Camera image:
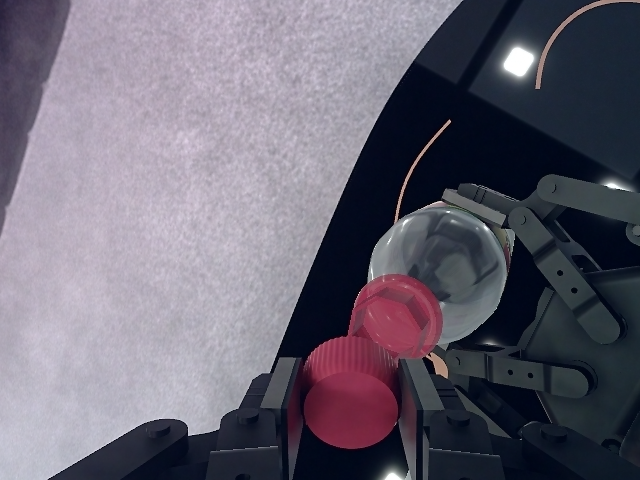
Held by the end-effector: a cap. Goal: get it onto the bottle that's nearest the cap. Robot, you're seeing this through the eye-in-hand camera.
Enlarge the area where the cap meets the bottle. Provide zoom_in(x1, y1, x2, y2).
zoom_in(270, 260, 490, 480)
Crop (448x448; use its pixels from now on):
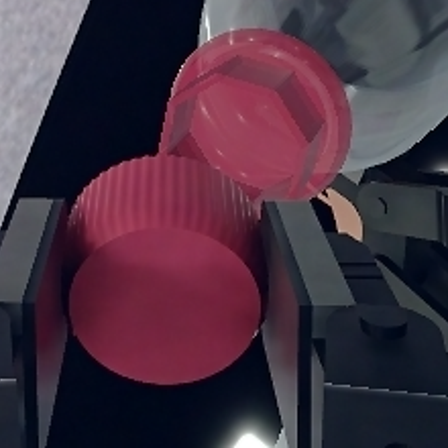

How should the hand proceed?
Swing the cap's tail end 19 degrees left and 11 degrees toward the top of the picture, pivoting on its leading end. Shift the cap 8.2 mm right and 12.8 mm toward the top of the picture. Then push it straight on.
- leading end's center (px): (163, 239)
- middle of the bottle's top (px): (231, 150)
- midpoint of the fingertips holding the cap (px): (164, 279)
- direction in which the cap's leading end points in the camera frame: [0.05, -0.35, 0.94]
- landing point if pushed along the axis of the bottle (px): (181, 218)
